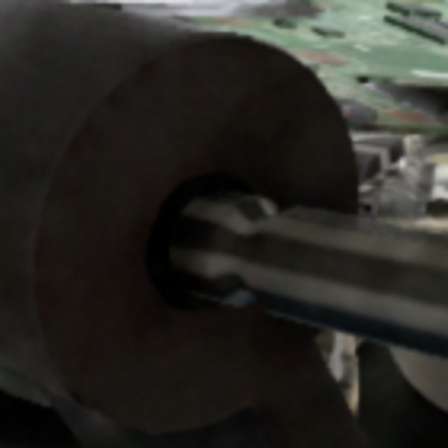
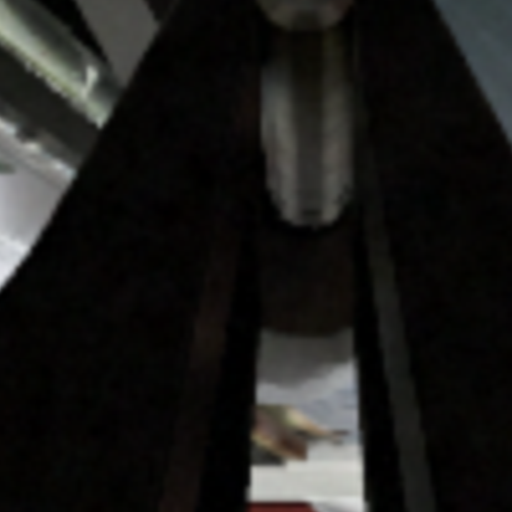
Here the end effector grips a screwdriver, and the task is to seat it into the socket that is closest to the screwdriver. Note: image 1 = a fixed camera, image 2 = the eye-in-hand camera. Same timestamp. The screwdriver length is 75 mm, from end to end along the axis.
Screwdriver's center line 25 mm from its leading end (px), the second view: (308, 128)
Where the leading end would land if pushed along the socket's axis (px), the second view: (310, 190)
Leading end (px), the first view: (202, 241)
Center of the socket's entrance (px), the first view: (206, 242)
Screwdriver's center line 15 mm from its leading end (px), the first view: (355, 276)
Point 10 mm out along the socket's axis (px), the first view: (295, 276)
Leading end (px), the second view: (310, 189)
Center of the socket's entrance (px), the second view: (303, 187)
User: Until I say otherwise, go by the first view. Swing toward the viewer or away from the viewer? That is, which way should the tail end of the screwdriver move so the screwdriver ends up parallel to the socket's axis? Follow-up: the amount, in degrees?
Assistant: Toward, 2°
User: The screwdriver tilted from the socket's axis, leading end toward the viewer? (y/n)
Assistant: Yes
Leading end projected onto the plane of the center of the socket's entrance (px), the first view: (198, 240)
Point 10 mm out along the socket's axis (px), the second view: (309, 158)
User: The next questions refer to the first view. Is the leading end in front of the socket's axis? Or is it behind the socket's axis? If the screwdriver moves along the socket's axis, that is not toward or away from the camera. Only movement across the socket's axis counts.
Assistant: In front
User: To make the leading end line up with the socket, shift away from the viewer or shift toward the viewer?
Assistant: Away
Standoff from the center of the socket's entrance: 0.4 mm
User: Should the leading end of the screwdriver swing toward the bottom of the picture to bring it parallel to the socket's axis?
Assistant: No
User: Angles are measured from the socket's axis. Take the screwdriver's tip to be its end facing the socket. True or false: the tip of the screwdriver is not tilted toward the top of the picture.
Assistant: True
